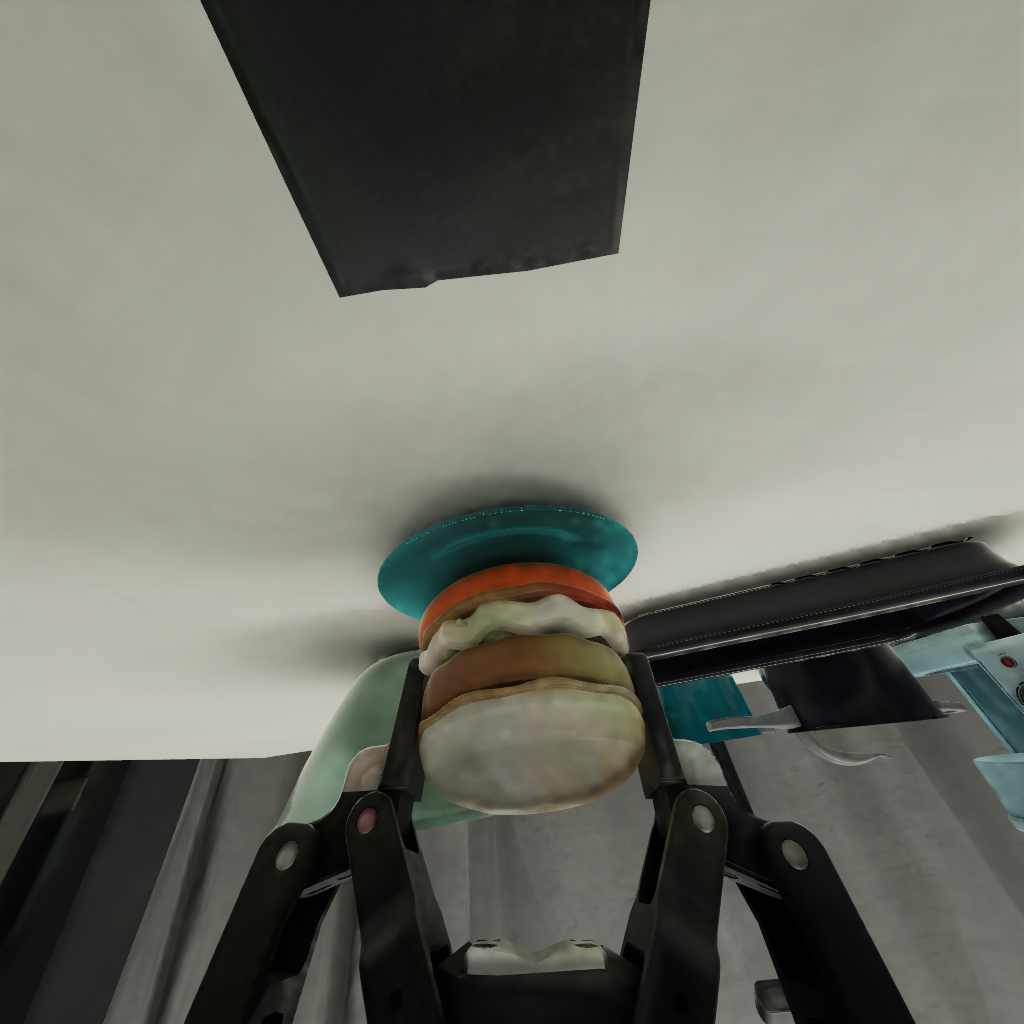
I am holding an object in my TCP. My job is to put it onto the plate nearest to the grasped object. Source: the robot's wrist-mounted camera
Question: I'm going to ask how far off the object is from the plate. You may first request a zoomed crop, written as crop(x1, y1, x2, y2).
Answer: crop(230, 370, 730, 870)
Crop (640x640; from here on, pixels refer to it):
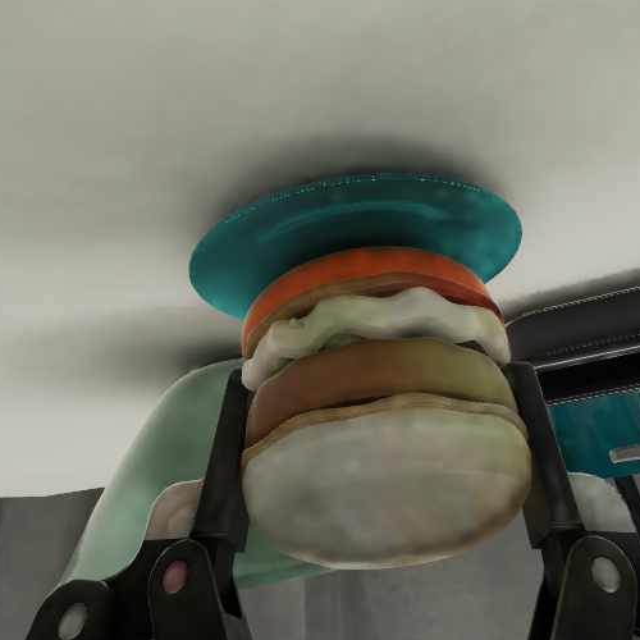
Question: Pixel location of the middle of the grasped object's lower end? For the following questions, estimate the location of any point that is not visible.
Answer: (368,320)
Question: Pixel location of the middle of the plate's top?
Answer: (360,274)
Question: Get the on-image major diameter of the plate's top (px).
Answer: 337
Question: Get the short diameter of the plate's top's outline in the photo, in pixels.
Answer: 145
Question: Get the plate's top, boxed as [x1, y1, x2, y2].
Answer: [187, 177, 521, 329]
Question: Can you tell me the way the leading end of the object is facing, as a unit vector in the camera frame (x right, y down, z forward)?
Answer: [-0.10, -0.65, 0.75]
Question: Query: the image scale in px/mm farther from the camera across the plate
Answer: 1.3
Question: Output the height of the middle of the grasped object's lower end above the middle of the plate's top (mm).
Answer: 11.5
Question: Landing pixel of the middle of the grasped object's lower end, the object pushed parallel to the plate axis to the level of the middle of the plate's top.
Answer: (363,286)
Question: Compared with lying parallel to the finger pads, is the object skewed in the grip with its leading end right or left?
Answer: left
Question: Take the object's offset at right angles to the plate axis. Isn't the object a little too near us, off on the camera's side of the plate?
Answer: No
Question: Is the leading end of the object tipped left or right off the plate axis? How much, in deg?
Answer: 0°
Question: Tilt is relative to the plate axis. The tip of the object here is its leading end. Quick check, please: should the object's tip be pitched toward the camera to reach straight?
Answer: Yes
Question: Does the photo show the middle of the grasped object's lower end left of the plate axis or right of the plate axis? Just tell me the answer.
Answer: right
